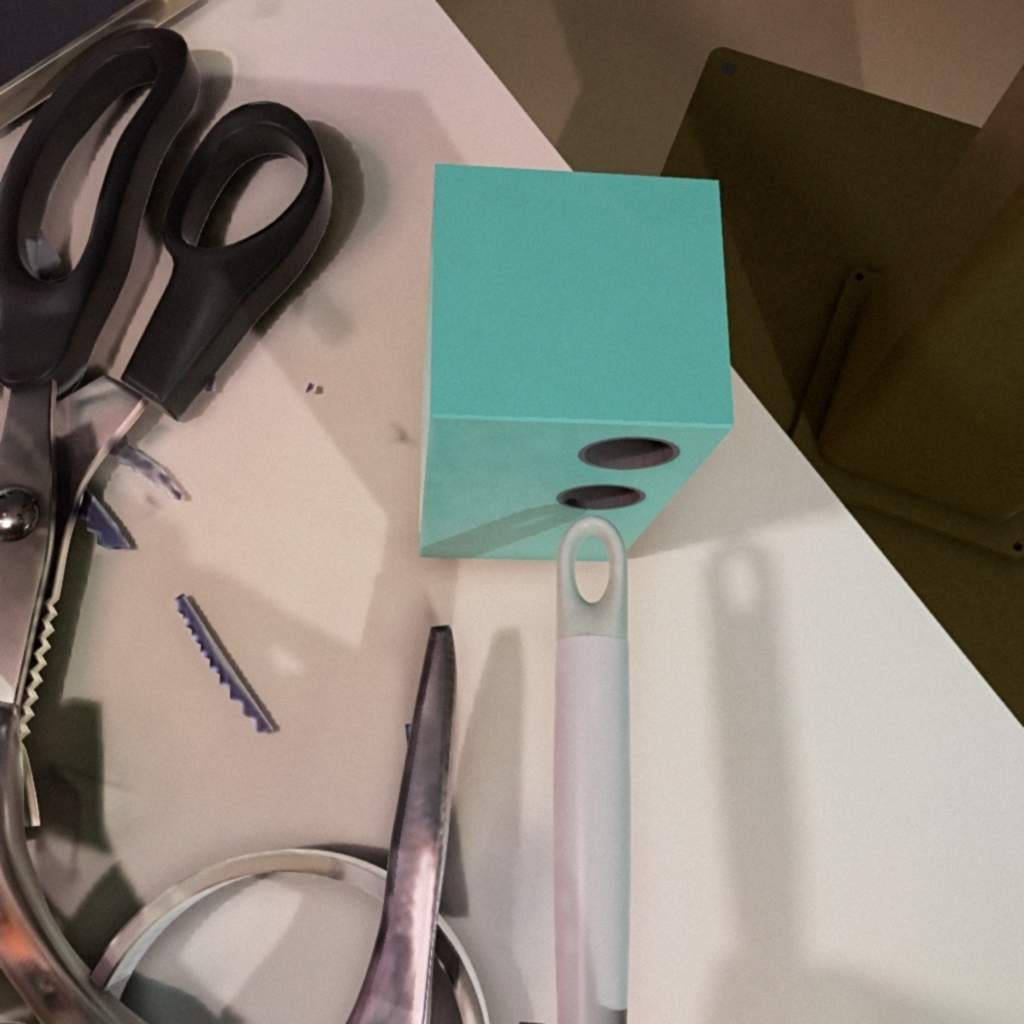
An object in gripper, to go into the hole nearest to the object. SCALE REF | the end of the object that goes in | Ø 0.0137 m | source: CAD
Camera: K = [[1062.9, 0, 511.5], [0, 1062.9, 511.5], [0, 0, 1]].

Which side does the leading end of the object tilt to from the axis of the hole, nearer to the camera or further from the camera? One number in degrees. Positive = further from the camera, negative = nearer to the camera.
3.7
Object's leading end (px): [592, 517]
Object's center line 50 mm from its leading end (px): [592, 783]
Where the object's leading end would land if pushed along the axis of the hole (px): [591, 498]
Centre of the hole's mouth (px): [600, 497]
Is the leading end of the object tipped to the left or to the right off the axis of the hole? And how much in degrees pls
Right, 1.1°
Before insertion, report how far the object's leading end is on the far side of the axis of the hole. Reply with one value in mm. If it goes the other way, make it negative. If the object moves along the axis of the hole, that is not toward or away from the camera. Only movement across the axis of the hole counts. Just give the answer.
0.3
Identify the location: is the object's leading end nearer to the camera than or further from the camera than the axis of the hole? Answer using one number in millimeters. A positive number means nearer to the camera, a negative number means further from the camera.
-0.3
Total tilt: 3.9°
